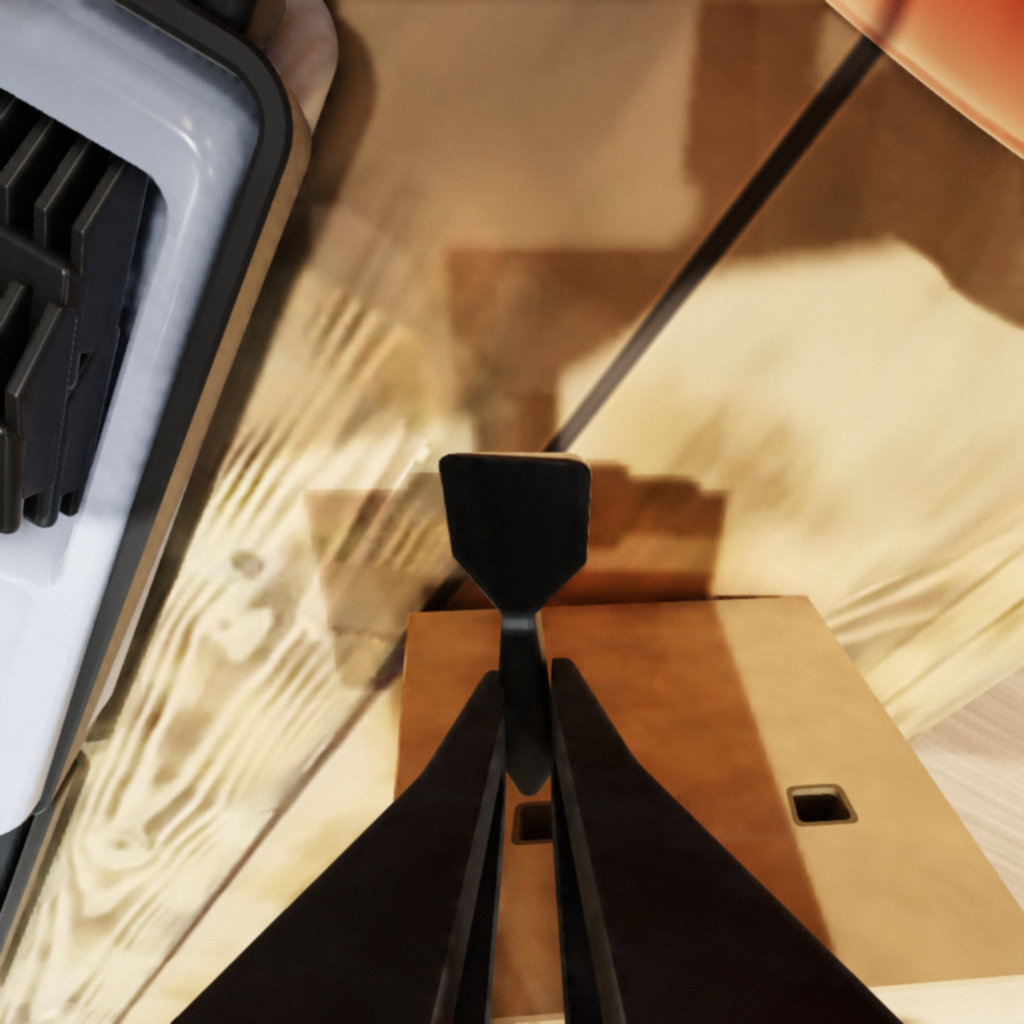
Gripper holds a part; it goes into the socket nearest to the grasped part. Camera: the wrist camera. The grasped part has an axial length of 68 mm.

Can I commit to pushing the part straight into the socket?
Not yet. Tilt the part's rear end 3° right, pivoting on its leading end. Shift the part 3 mm right and 4 mm away from the camera. Then guide it straight in.

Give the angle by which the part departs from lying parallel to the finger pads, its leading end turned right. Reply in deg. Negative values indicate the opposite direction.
+2

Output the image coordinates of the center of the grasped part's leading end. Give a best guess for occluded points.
(531, 787)

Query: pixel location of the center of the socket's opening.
(543, 821)

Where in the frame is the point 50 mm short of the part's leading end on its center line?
(520, 559)

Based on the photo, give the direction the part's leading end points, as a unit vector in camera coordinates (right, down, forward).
[0.05, 0.84, 0.54]

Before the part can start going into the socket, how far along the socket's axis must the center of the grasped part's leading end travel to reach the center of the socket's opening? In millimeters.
16 mm

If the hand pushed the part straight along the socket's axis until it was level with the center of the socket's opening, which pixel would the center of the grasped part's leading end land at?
(529, 841)

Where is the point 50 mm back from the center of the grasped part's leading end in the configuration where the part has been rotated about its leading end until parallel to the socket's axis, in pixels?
(541, 557)
